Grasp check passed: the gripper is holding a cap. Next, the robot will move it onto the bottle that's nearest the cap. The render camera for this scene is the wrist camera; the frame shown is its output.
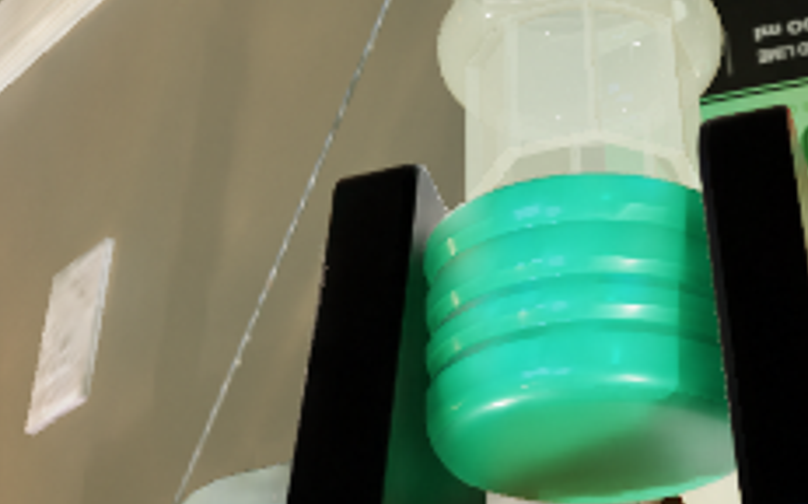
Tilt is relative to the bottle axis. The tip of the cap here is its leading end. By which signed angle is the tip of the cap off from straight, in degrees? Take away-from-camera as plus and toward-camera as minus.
-7°
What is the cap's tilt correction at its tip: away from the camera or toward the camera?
The tip needs 7° away from the camera.
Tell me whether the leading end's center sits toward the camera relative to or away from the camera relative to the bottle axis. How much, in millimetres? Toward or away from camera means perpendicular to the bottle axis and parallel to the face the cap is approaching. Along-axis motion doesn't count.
Toward, 4.4 mm
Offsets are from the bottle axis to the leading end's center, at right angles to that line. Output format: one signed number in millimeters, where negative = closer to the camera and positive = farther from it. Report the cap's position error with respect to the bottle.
-4.4
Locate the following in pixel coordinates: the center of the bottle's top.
(587, 201)
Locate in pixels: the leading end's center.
(584, 243)
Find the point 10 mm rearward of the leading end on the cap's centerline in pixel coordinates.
(591, 361)
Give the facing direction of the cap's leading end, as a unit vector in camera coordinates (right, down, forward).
[0.00, -0.84, 0.54]
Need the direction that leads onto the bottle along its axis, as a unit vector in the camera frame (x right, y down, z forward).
[0.02, -0.77, 0.64]
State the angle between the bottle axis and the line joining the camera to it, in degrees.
56°
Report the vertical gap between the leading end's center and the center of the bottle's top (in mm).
7.0 mm
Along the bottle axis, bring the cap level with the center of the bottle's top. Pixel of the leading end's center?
(580, 171)
